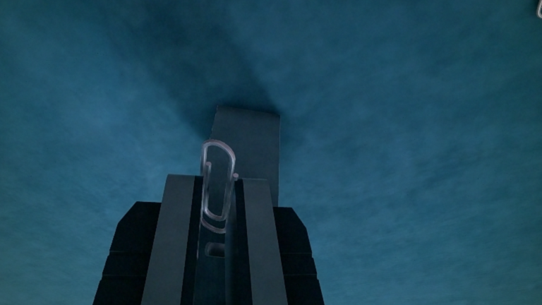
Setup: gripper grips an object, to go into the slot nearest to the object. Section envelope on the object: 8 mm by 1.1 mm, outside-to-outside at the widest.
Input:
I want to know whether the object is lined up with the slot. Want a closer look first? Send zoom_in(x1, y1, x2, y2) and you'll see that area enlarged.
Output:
zoom_in(130, 110, 310, 290)
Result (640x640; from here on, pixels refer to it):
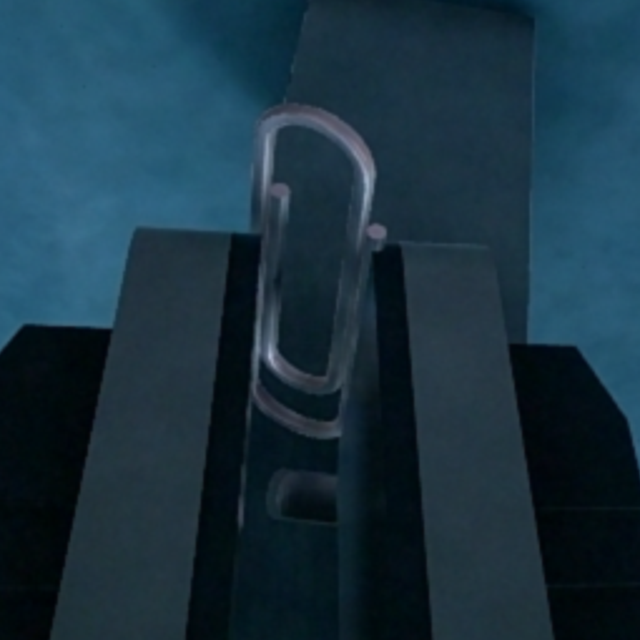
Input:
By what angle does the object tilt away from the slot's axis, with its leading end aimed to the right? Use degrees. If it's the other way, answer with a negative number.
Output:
0
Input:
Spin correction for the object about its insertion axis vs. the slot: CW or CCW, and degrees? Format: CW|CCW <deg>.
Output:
CCW 20
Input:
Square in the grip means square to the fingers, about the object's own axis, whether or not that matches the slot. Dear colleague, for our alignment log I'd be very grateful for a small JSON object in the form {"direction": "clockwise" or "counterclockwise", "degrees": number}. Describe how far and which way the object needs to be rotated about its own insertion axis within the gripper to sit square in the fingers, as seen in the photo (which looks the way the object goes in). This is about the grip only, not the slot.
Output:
{"direction": "counterclockwise", "degrees": 27}
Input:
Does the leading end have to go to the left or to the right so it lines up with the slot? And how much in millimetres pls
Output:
Right, 4.5 mm
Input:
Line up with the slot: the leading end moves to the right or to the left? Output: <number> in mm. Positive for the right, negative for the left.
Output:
4.5
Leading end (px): (294, 426)
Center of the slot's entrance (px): (350, 501)
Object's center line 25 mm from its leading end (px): (322, 160)
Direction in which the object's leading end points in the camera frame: [-0.17, 0.71, 0.68]
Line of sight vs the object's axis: 33°
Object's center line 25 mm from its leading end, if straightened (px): (321, 164)
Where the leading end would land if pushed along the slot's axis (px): (287, 499)
